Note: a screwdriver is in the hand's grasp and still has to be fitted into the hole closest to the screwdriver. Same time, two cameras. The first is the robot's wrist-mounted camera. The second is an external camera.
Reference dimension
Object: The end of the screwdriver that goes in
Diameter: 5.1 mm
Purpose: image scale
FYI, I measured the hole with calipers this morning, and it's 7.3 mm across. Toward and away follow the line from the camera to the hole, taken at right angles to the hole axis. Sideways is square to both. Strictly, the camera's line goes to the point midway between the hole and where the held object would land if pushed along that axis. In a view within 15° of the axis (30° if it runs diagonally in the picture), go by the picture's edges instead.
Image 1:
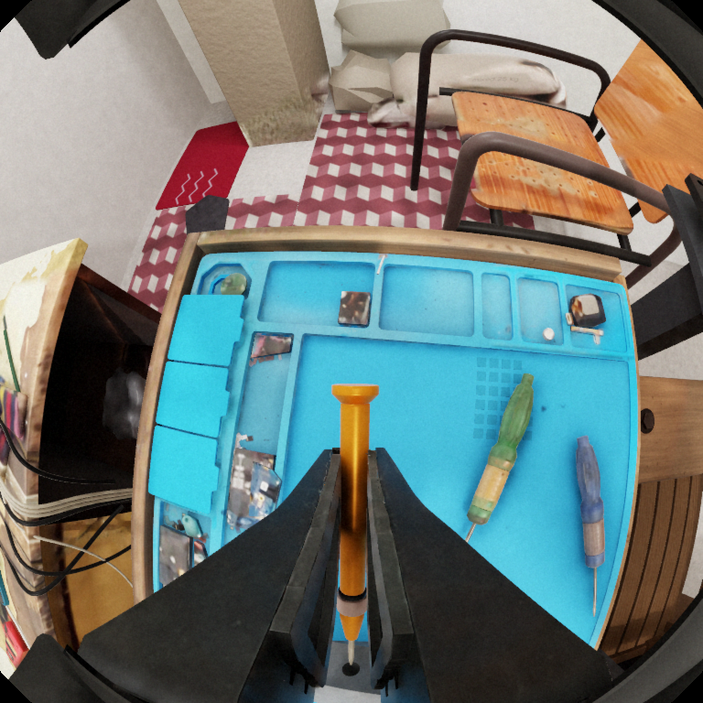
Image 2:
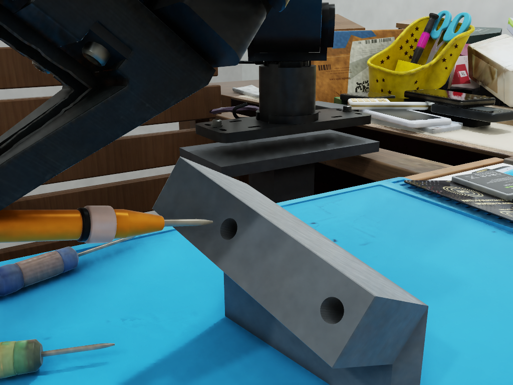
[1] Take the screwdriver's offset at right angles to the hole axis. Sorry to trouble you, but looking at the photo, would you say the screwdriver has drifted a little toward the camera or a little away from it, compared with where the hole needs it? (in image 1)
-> toward
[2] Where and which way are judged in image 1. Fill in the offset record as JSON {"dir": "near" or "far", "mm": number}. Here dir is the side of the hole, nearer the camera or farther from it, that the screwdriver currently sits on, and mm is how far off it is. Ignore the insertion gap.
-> {"dir": "near", "mm": 1.3}
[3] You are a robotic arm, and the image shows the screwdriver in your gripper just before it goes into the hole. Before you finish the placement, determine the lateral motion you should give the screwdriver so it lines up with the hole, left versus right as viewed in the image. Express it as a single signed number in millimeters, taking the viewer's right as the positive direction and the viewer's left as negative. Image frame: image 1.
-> -1.1 mm
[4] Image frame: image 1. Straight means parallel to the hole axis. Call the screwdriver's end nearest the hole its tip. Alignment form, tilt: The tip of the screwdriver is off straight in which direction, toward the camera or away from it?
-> The tip is off straight by 7.3° toward the camera.
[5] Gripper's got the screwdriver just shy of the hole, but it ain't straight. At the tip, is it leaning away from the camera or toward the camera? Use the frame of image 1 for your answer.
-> Toward
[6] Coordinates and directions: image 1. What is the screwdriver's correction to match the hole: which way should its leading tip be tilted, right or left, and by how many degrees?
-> Right, 18.3 degrees
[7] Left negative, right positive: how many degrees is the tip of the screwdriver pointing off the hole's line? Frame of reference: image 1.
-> -18.3°
